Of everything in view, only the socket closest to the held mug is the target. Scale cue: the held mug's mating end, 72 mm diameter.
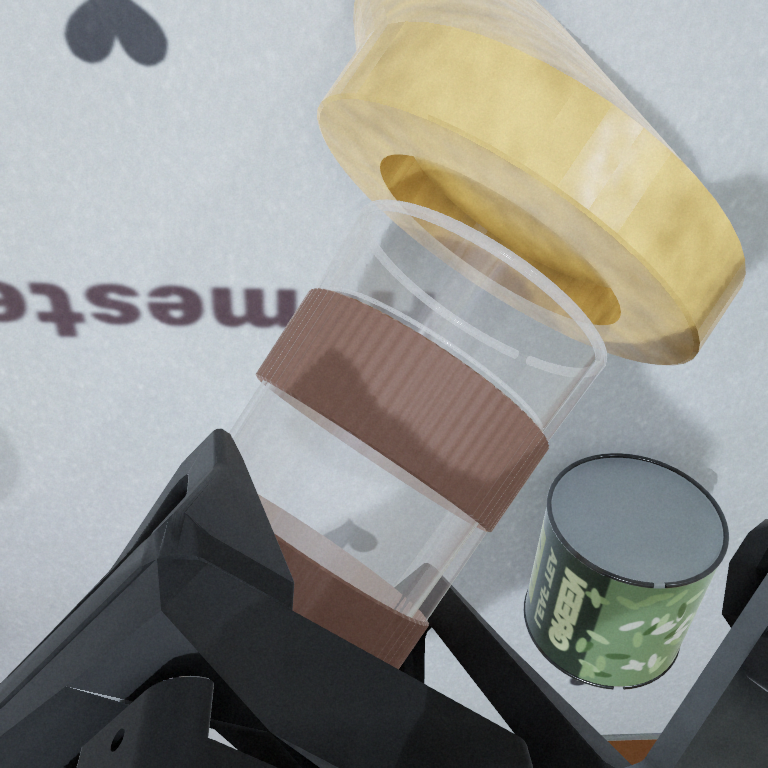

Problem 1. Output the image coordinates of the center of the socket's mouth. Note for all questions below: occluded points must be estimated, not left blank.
(496, 245)
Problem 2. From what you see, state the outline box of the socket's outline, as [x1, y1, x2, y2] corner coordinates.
[380, 154, 620, 325]
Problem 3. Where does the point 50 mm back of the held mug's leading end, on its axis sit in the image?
(370, 455)
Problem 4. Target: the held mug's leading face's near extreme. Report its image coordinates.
(510, 248)
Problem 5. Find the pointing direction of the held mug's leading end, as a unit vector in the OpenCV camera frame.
[0.55, -0.82, 0.13]
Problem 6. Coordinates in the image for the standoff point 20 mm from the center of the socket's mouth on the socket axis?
(453, 308)
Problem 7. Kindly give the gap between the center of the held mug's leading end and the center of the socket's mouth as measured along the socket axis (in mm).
13.0 mm
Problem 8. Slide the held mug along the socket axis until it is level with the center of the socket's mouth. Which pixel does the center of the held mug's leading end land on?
(508, 248)
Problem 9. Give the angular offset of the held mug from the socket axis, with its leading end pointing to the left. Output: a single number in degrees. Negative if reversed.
0
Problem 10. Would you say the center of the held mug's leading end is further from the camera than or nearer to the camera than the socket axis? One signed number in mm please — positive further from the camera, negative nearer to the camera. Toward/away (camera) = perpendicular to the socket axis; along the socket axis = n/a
-4.5
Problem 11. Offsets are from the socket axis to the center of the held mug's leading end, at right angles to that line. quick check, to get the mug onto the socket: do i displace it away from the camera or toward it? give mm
away from the camera, 4.5 mm
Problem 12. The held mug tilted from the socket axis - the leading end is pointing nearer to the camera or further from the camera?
Further
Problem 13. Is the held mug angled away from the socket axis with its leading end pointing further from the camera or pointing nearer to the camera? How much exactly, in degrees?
Further, 5°
